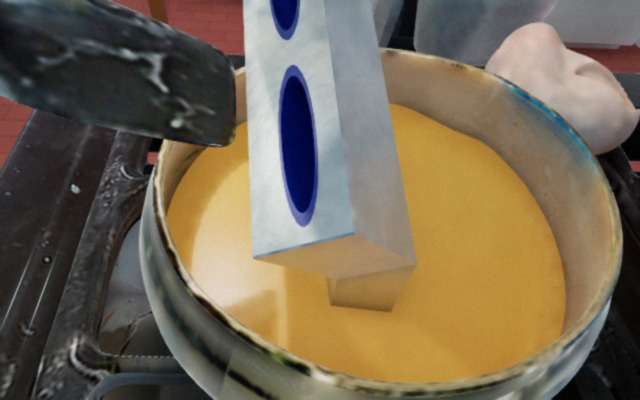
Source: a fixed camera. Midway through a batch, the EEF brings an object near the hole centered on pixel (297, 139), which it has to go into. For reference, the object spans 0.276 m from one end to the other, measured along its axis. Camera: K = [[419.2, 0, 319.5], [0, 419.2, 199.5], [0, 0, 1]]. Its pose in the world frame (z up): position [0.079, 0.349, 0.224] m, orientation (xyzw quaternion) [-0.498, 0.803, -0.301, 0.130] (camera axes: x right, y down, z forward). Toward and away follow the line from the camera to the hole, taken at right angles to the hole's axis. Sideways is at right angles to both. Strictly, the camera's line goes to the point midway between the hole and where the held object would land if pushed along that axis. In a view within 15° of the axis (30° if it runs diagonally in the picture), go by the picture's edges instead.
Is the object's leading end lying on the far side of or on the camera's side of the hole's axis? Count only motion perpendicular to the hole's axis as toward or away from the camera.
Far side

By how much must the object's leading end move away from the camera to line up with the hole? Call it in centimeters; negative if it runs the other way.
-2.55

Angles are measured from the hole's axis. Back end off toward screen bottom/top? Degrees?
Toward screen bottom, 17°

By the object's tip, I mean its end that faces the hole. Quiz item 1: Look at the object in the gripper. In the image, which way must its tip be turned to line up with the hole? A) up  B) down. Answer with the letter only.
B

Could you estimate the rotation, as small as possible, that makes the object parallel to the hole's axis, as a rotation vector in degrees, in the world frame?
[21, -8, 7]

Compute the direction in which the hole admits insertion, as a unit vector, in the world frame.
[0.00, -0.64, -0.77]

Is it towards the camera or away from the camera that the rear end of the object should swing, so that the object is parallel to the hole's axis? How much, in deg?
Towards, 17°
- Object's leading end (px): [236, 100]
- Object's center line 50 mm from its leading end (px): [46, 41]
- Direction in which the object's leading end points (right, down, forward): [0.80, 0.15, 0.59]
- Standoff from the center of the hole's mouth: 0.47 cm
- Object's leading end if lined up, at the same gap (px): [288, 133]
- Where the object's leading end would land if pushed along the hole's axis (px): [245, 107]
